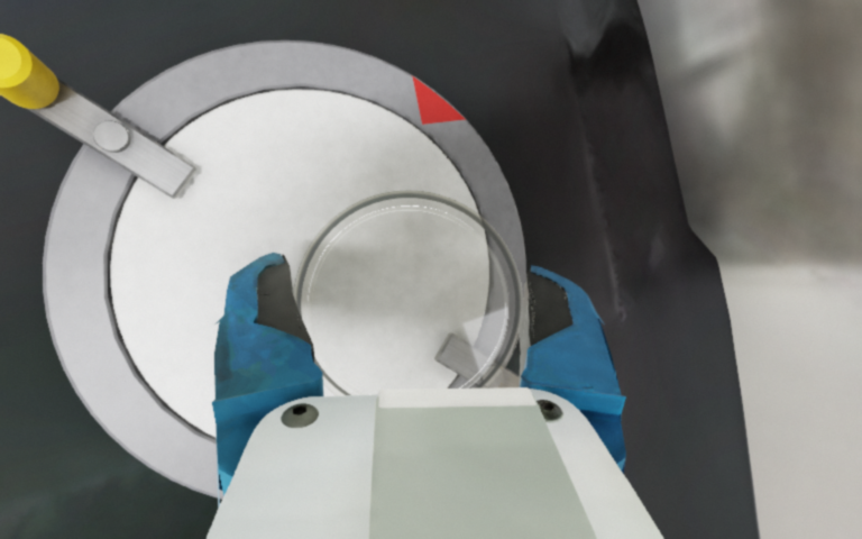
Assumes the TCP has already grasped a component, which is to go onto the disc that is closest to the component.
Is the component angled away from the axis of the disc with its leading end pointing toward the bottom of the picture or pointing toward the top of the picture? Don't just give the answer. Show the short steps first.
Leading end at (409, 302)
10 mm back along its center line: (409, 300)
If it were straight, that would be at (416, 304)
The difference has a component of 4.0 px toward the top of the picture
At about 2.4 px/mm, that's 4.0 / 2.4 = 1.7 mm
Its back end leans asin(1.7 / 10) = 10° that way, so its leading end points toward the bottom of the picture
=> Down
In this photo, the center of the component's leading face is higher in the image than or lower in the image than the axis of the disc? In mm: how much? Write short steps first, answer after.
Leading end at (409, 302), disc at (324, 272)
Gap along the axis ≈ 24.2 mm
Pushed straight on, it lands at (395, 299)
Its miss has a component of 28.3 px toward the bottom of the picture
Scale that way ≈ 2.1 px/mm
Offset = 28.3 / 2.1 = 13.5 mm
=> 13.5 mm lower
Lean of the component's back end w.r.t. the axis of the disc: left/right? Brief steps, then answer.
Leading end at (409, 302)
10 mm back along its center line: (409, 300)
If it were straight, that would be at (416, 304)
The difference has a component of 6.1 px left
At about 2.3 px/mm, that's 6.1 / 2.3 = 2.7 mm
Its back end leans asin(2.7 / 10) = 16° that way, so its leading end points right
=> Left
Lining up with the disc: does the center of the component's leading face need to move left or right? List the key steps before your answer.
Leading end at (409, 302), disc at (324, 272)
Gap along the axis ≈ 24.2 mm
Pushed straight on, it lands at (395, 299)
Its miss has a component of 70.7 px right
Scale that way ≈ 2.09 px/mm
Offset = 70.7 / 2.09 = 33.8 mm
=> Left
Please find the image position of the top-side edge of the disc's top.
(325, 89)
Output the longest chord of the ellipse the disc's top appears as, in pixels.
381
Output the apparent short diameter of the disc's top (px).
366
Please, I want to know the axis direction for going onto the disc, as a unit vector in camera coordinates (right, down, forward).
[-0.32, 0.01, 0.95]
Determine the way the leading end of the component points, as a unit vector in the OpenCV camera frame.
[-0.06, 0.18, 0.98]
